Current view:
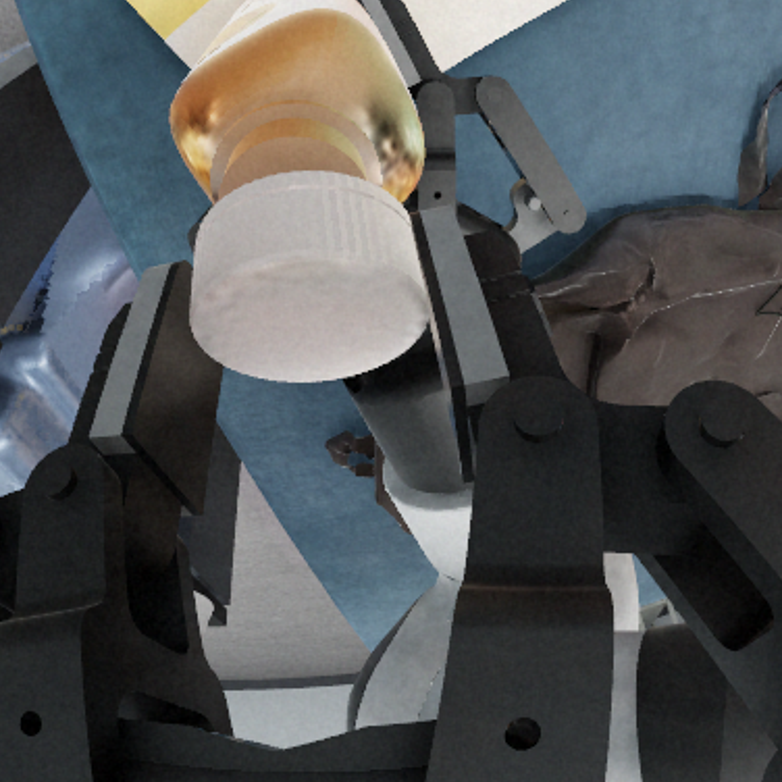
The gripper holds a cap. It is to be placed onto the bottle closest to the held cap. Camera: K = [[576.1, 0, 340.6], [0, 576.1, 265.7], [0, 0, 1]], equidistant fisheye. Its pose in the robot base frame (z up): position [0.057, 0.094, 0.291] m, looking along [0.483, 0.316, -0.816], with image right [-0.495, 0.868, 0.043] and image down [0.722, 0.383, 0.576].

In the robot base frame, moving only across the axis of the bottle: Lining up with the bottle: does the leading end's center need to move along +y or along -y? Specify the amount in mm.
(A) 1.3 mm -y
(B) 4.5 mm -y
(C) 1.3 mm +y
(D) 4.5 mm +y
A
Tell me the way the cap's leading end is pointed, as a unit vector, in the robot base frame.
[-0.24, -0.19, -0.95]
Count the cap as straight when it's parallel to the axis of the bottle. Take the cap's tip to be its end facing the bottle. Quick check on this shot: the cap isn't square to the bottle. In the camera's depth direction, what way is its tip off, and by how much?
Toward the camera, 18°
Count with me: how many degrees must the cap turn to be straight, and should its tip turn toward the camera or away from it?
18 degrees, away from the camera.
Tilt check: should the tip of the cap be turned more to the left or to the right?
right
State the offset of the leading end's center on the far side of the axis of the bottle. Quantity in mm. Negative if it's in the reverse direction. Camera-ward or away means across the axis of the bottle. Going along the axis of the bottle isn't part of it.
-2.3
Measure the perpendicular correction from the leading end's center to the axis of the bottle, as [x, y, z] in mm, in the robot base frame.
[3.2, -1.3, 0.0]
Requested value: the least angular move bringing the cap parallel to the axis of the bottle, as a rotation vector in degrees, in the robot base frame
[11, -14, 0]
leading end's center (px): (305, 249)
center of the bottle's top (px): (293, 208)
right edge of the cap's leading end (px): (412, 247)
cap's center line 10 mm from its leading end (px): (308, 296)
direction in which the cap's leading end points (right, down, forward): [-0.09, -0.80, 0.60]
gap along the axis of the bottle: 18.6 mm
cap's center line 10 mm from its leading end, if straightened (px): (305, 283)
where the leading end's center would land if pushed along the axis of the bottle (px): (306, 199)
